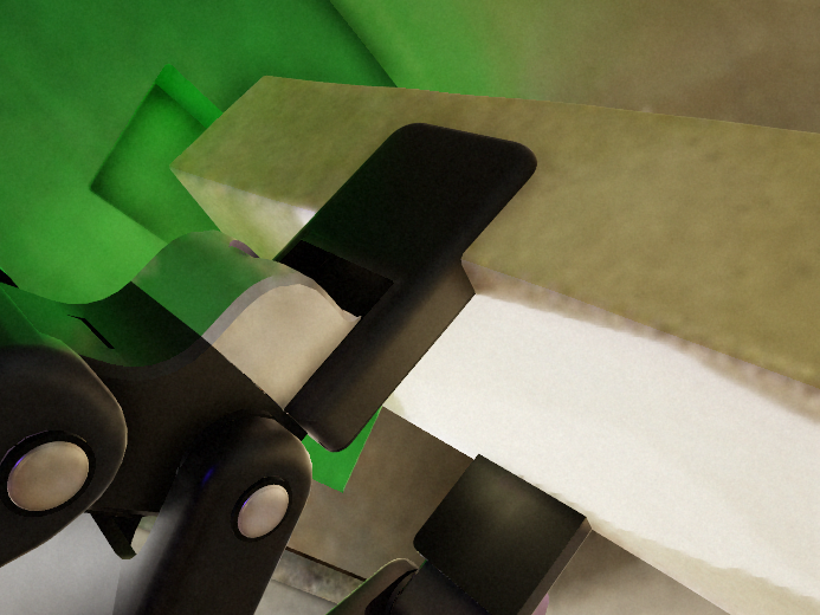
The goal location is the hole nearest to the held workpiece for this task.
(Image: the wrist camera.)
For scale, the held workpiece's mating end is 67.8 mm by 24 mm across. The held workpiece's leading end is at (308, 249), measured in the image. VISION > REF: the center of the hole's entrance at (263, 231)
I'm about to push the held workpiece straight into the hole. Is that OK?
Not yet. Swing the held workpiece's back end 8° toward the top of the picture and 2° further from the camera, pivoting on its leading end. Roll it 12° anticlockwise, as seen from its back end. Move the held workpiece 2 mm toward the top of the picture and 4 mm nearer to the camera. Then push it straight in.
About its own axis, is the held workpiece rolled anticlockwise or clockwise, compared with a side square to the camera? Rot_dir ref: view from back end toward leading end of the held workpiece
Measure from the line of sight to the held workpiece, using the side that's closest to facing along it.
Clockwise
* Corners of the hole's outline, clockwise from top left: (167, 60), (382, 260), (334, 357), (85, 187)
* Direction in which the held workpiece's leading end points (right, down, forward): [-0.66, -0.29, 0.69]
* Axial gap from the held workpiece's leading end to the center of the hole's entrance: 10 mm
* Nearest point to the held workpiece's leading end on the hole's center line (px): (295, 236)
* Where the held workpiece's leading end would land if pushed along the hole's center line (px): (276, 244)
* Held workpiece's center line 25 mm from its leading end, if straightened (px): (401, 265)
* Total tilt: 9°
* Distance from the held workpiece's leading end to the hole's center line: 4 mm
